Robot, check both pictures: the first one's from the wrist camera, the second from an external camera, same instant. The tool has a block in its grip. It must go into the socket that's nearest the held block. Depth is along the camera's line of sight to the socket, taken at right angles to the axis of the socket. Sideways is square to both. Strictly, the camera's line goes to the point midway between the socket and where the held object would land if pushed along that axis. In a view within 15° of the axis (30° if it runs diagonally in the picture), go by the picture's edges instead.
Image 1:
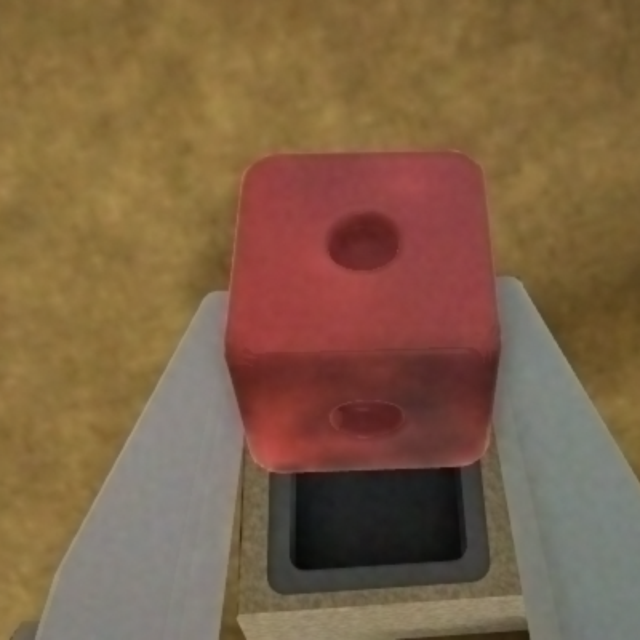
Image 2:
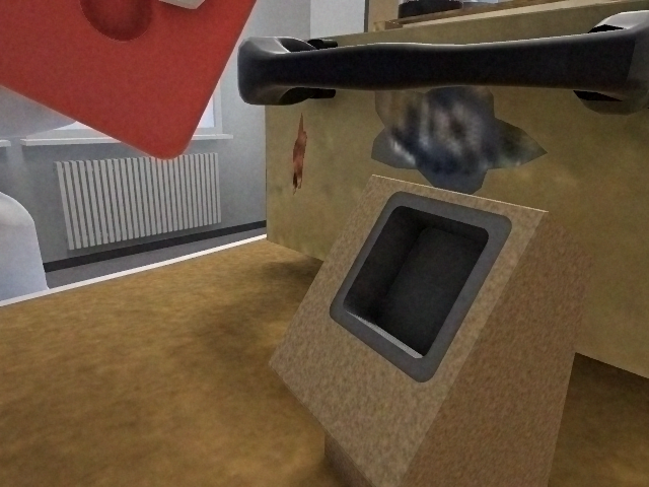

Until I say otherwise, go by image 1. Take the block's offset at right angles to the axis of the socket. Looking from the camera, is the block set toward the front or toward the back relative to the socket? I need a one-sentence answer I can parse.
It is set toward the front.
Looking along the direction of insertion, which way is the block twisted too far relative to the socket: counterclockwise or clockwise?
clockwise
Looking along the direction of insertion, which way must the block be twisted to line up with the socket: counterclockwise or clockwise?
counterclockwise
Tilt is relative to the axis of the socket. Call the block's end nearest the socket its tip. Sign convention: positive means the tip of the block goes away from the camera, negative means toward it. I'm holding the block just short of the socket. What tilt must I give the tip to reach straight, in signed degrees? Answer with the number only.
4.7
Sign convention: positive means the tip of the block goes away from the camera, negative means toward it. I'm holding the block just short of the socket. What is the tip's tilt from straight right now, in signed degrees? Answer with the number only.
-4.7
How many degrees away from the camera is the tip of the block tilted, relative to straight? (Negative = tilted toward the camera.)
-4.7°
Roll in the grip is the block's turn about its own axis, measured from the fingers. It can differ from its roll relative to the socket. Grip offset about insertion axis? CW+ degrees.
+1.6°
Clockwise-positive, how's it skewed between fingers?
+1.6°
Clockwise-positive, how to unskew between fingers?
-1.6°
